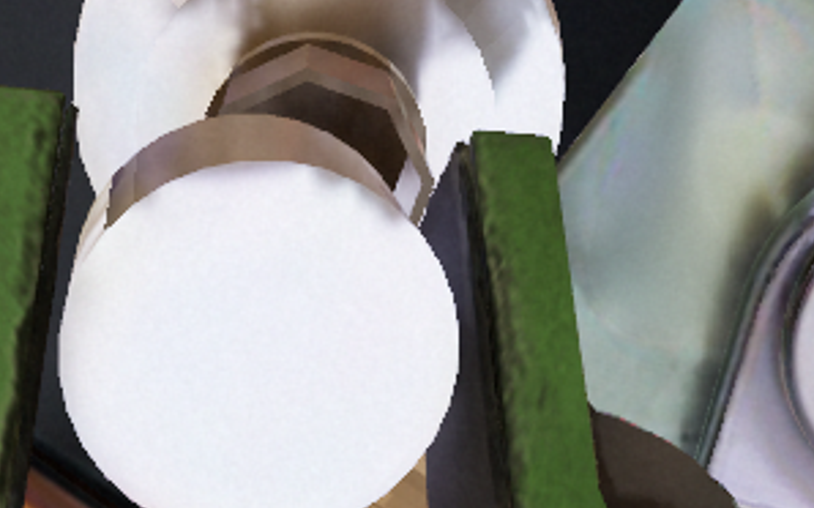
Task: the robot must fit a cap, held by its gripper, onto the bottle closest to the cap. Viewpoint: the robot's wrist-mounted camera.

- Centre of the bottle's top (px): (310, 188)
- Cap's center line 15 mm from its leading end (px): (257, 339)
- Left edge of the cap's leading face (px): (73, 270)
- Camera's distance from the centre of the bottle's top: 14.1 cm
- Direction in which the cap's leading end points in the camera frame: [-0.05, -0.18, 0.98]
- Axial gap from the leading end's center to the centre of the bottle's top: 22.1 mm
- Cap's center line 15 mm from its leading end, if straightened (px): (235, 341)
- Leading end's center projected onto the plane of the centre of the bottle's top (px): (255, 213)
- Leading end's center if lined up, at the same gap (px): (310, 251)
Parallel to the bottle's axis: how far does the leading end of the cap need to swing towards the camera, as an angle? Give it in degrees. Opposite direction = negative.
1
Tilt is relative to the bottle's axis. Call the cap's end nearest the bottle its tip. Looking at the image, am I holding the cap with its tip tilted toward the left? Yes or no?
Yes
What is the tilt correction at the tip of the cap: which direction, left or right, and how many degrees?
Right, 7°
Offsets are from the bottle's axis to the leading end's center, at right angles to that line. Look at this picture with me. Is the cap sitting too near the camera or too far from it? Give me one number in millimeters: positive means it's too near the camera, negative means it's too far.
-3.5 mm
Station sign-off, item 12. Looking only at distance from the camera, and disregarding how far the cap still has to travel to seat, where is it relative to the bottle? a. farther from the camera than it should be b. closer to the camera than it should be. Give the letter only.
a
